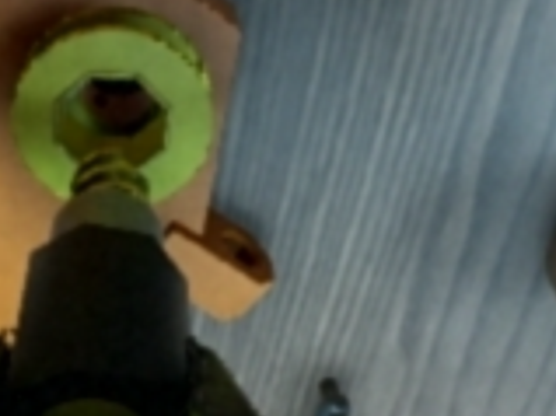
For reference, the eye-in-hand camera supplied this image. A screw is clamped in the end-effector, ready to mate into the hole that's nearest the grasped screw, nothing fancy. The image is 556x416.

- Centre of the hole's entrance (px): (111, 126)
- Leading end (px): (110, 178)
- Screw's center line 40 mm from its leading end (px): (98, 354)
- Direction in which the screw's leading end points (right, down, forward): [0.03, -0.54, 0.84]
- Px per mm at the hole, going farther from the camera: 5.3
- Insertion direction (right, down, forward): [0.04, -0.52, 0.85]
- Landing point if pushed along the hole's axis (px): (114, 143)
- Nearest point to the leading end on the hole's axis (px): (108, 160)
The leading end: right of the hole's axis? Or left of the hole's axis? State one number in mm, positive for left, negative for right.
-0.7
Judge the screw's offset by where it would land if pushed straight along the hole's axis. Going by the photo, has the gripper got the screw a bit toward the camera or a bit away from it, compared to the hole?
A bit away from the camera, 3.1 mm.
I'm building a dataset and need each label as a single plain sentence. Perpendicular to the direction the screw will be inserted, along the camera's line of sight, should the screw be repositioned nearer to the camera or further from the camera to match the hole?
It should be repositioned nearer to the camera.
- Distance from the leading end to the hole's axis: 3.2 mm
